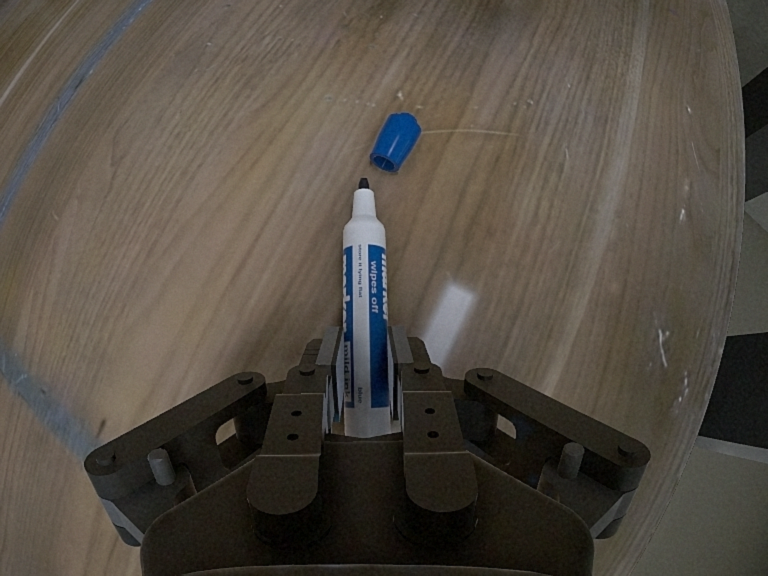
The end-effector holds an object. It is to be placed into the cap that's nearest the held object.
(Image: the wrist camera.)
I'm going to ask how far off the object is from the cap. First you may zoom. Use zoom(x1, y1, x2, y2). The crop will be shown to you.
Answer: zoom(280, 100, 420, 240)
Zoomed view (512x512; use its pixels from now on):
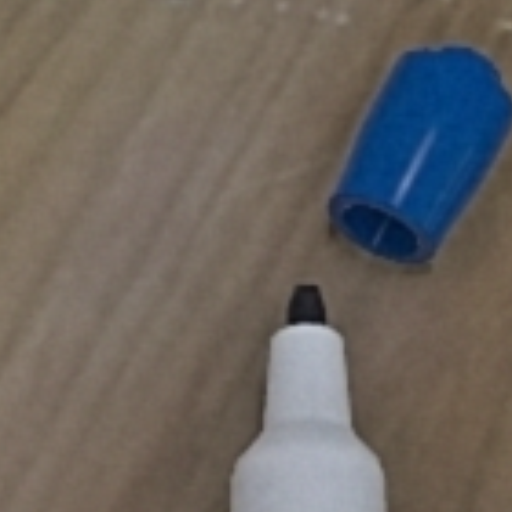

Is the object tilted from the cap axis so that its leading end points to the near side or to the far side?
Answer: far side

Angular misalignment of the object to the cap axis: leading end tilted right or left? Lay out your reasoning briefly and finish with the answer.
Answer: Leading end at (302, 280)
20 mm back along its center line: (302, 426)
If it were straight, that would be at (230, 415)
The difference has a component of 69.0 px right
At about 8.28 px/mm, that's 69.0 / 8.28 = 8.3 mm
Its back end leans asin(8.3 / 20) = 25° that way, so its leading end points left
Final answer: left

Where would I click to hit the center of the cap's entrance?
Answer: (380, 231)

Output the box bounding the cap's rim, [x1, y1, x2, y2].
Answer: [343, 206, 418, 255]

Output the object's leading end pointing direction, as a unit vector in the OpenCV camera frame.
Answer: [-0.02, -0.97, 0.22]

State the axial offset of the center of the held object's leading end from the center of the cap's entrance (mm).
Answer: 10.6 mm

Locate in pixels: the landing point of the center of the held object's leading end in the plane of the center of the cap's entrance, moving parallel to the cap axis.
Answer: (338, 213)
